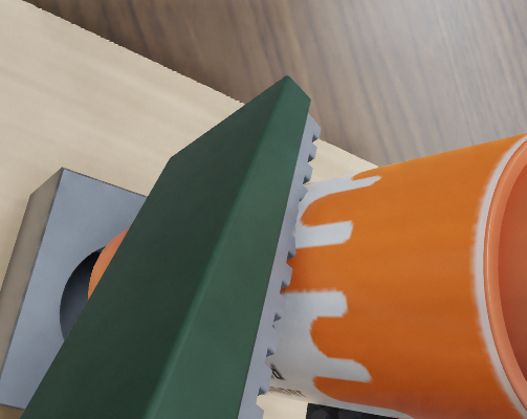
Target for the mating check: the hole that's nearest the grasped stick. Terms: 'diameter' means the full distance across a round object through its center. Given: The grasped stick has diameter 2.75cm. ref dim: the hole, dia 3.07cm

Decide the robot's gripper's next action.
Tilt the grasped stick's back end 8 degrees toward the camera, pivoting on its leading end. Move the grasped stick 2.9 mm down in the image and 3.2 mm away from the camera. Then slide it straight in.

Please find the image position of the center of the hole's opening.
[130, 312]

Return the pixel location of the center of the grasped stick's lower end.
[157, 296]

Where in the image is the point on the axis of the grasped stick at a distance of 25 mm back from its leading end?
[236, 294]

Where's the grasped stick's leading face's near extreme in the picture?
[87, 298]

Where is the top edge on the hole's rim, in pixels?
[128, 241]

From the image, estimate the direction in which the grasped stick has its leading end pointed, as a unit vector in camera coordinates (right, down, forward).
[-0.52, 0.12, 0.85]

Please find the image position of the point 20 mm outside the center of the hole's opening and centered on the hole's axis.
[162, 312]

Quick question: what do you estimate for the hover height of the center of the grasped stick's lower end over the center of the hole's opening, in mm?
26.2 mm

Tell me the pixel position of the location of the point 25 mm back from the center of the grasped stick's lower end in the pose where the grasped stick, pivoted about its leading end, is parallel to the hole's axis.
[215, 293]

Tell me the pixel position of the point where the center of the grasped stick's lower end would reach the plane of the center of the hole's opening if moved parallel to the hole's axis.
[115, 299]

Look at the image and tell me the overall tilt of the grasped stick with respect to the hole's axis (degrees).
8 degrees
